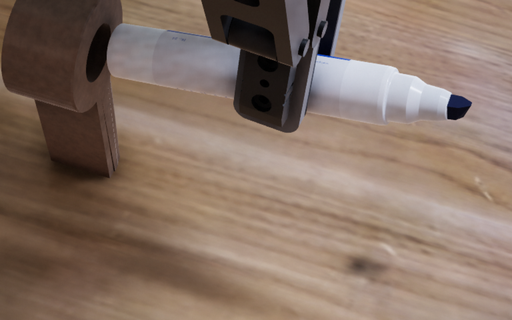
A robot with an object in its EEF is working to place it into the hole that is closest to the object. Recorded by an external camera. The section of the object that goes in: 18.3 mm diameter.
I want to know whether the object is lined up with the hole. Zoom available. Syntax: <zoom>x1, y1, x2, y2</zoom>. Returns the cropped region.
<zoom>0, 0, 230, 230</zoom>
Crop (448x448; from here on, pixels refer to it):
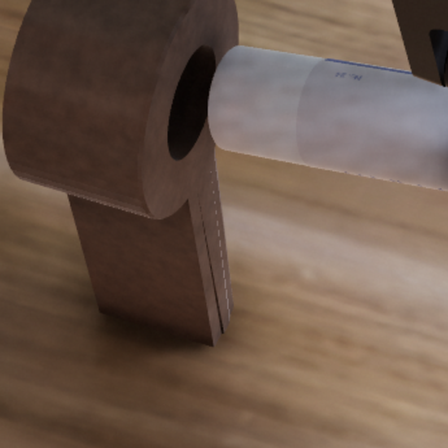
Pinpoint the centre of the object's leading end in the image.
(232, 97)
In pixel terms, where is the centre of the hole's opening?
(192, 102)
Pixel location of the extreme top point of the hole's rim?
(208, 44)
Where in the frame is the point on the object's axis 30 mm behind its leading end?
(391, 125)
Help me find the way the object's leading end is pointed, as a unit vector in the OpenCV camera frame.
[-0.93, -0.18, 0.33]
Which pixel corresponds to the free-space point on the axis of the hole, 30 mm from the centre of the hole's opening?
(356, 149)
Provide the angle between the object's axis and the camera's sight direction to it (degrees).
63 degrees
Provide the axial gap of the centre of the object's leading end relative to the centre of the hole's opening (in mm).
5.9 mm
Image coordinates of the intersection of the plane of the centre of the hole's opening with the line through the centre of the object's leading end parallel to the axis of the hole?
(200, 88)
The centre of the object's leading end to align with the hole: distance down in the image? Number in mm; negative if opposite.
2.7
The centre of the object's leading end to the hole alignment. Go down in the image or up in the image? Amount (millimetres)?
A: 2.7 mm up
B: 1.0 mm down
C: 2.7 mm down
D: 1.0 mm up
C
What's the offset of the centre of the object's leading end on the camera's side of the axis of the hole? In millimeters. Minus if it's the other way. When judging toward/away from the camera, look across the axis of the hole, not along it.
-2.5
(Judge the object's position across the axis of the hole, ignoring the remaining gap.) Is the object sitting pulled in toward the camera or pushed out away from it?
Pushed out away from the camera, 2.5 mm.
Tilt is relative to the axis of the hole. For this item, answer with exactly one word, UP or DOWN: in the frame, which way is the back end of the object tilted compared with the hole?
UP
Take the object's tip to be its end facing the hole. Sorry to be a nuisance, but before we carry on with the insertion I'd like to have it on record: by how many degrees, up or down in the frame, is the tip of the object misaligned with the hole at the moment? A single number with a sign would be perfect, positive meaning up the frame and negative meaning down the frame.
-6°
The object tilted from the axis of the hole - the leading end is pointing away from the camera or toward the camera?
away
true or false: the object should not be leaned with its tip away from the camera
true
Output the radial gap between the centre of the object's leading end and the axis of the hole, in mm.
3.7 mm
